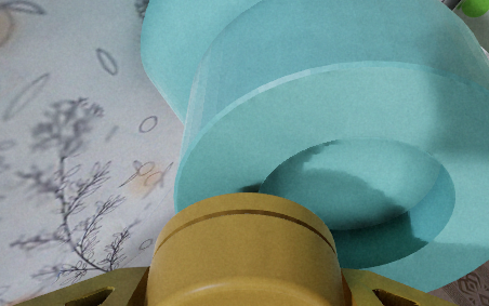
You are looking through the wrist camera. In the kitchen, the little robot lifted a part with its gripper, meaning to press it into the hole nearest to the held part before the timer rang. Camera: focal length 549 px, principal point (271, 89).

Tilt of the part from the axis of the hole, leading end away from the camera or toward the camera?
away
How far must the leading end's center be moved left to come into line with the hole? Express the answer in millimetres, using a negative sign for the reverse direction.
-19.0
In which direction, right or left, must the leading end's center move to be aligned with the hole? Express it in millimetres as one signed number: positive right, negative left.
19.0
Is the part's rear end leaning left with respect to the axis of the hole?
no
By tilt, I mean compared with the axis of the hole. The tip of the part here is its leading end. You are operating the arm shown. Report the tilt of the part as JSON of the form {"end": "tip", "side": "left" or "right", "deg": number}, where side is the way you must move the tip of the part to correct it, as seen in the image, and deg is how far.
{"end": "tip", "side": "right", "deg": 2}
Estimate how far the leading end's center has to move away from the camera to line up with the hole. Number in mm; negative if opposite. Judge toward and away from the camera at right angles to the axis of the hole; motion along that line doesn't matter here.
1.6
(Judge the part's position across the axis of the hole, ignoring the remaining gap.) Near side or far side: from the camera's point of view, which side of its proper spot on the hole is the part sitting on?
Near side
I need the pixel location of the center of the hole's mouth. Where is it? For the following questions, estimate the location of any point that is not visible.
(354, 210)
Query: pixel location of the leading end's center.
(245, 256)
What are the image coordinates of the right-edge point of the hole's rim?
(454, 205)
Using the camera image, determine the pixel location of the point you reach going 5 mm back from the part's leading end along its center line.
(245, 282)
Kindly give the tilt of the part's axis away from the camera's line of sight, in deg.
51
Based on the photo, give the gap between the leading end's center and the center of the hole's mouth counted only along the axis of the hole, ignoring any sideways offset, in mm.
9.6
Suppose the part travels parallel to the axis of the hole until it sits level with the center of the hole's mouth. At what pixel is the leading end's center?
(247, 211)
